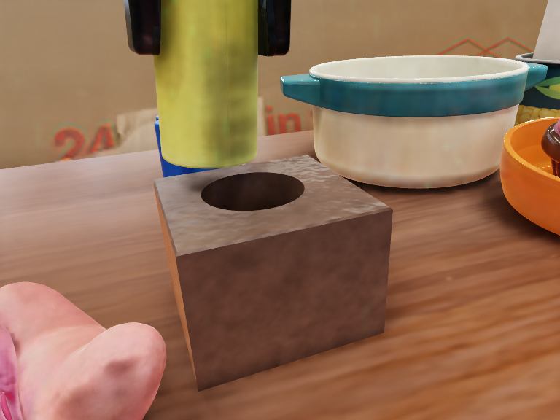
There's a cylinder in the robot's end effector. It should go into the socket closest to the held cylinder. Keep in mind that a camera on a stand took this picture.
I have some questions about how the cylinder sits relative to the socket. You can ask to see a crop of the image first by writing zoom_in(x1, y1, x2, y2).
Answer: zoom_in(100, 0, 400, 300)
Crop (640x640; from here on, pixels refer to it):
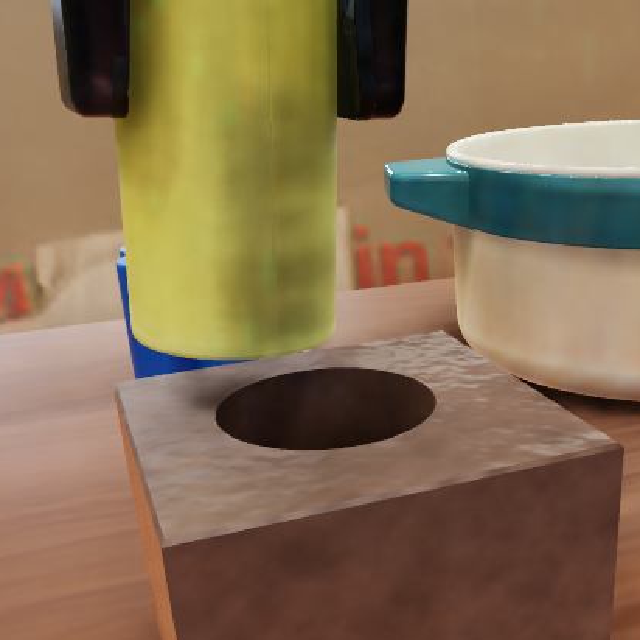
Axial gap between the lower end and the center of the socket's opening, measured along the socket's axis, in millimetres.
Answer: 9.2 mm
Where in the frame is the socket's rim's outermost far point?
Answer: (318, 368)
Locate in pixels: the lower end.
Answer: (235, 331)
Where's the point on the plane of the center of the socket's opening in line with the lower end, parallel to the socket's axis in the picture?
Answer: (242, 389)
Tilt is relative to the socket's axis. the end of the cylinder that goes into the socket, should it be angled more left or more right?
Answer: right
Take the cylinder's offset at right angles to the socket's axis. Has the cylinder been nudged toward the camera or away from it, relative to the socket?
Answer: Away from it
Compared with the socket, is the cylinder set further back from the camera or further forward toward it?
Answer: Further back
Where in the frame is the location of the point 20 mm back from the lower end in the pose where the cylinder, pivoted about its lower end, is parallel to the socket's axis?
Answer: (219, 193)
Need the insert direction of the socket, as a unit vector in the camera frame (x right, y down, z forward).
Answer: [0.05, 0.91, 0.41]
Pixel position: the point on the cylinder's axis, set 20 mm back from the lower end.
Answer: (230, 193)
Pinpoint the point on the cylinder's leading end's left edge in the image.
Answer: (132, 332)
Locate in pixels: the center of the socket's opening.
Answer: (326, 404)
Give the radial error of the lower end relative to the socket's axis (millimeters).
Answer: 15.6
